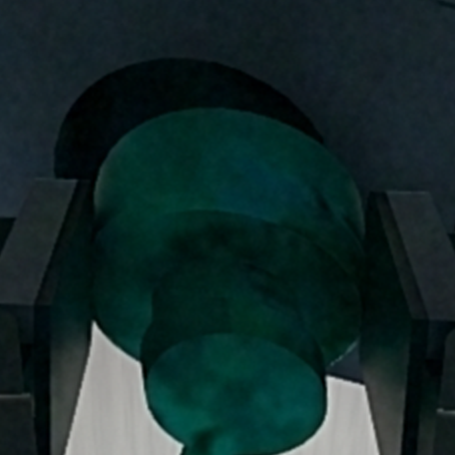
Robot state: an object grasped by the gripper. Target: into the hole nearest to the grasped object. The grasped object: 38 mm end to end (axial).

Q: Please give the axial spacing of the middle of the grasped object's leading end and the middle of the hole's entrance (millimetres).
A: 5.8 mm
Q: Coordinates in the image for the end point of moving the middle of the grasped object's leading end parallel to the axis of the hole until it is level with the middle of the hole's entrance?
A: (229, 190)
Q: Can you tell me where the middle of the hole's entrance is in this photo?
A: (195, 175)
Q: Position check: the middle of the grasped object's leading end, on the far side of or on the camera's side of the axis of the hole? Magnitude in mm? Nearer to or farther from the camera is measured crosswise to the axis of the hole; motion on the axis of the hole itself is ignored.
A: far side, 2.0 mm
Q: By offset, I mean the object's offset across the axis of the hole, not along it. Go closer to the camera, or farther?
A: Closer.
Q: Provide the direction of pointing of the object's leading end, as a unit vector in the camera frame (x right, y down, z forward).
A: [0.01, -0.52, 0.86]
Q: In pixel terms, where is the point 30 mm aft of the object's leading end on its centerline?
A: (233, 360)
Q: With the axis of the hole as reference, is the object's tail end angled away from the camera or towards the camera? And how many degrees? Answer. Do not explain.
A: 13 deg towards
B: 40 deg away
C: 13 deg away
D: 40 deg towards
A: C
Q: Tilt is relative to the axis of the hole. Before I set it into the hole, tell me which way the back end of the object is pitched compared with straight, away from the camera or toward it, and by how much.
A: Away from the camera by 13°
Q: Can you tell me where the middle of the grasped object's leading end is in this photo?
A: (229, 206)
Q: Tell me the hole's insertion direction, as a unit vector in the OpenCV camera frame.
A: [0.02, -0.31, 0.95]
